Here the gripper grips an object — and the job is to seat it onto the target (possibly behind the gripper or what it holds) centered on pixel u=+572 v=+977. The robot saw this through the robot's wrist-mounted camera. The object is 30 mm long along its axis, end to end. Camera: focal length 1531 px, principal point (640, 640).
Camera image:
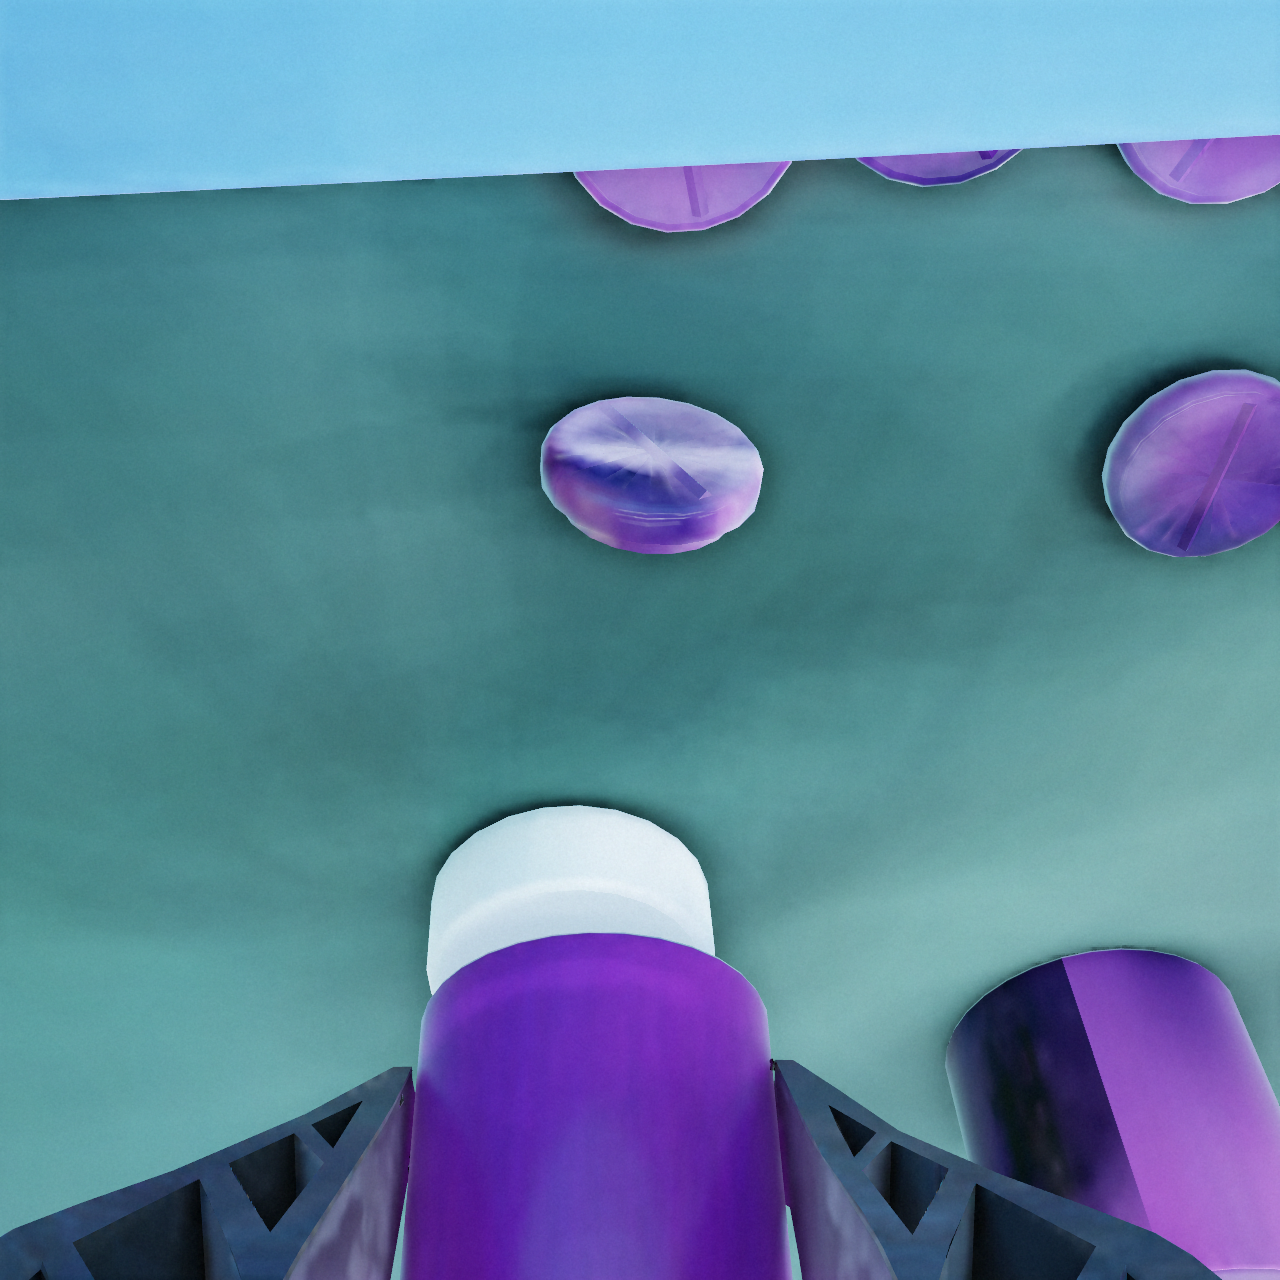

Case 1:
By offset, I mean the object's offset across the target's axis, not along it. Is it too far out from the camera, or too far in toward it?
Too far out from the camera, 3.0 mm.

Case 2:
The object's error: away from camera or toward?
Away from the camera.

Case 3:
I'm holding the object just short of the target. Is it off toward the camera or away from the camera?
It's off away from the camera.

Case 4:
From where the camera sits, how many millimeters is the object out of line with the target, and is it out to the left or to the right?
1.7 mm, to the right

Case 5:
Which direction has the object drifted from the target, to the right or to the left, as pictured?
It has drifted to the right.

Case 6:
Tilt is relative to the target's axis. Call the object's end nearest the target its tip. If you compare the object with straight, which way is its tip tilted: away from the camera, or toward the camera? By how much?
Toward the camera, 6.0 degrees

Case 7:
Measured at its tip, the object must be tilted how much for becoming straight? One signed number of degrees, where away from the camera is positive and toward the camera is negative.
+6.0°
